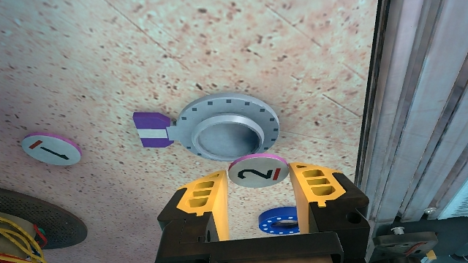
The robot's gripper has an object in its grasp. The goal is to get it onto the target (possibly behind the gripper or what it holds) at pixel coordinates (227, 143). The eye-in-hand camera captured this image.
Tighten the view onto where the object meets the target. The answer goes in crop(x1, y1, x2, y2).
crop(150, 10, 380, 240)
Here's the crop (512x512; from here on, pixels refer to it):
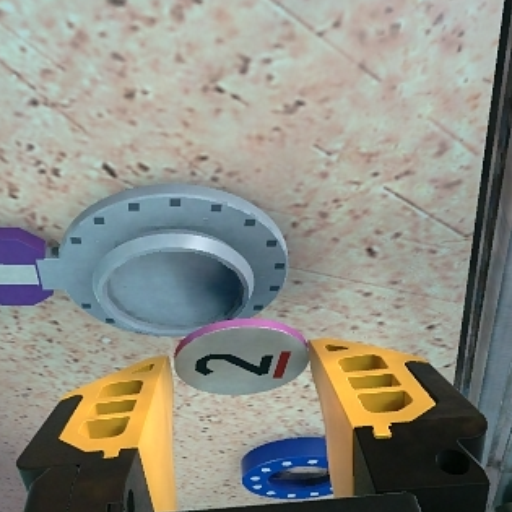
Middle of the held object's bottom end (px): [240, 354]
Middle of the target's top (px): [173, 296]
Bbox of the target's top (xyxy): [95, 246, 250, 337]
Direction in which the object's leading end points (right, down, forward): [-0.03, -0.79, 0.62]
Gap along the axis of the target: 16.5 mm
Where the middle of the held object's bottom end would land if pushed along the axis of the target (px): [237, 309]

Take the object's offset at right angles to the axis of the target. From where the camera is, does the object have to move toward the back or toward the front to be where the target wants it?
front
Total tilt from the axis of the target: 1.0°
